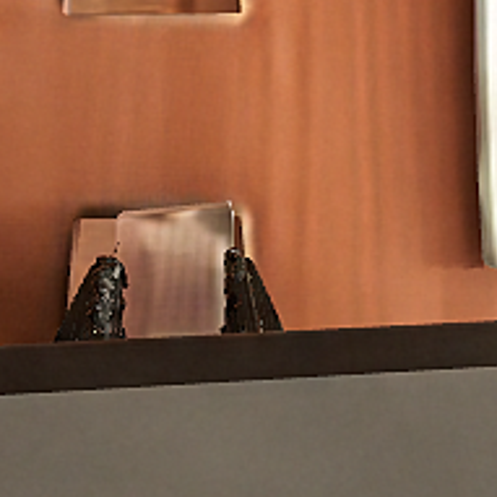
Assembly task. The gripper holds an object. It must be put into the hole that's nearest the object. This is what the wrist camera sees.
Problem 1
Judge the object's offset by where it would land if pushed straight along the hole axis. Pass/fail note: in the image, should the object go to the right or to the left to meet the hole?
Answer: To the left
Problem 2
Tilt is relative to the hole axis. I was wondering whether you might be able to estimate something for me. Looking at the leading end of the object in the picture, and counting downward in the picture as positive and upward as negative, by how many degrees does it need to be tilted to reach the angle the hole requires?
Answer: +10°
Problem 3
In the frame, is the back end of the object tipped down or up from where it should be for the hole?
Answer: down
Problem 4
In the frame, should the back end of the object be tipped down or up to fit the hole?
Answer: up
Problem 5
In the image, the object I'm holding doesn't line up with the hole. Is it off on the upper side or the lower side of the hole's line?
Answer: upper
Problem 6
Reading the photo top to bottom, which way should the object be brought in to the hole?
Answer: Toward the bottom
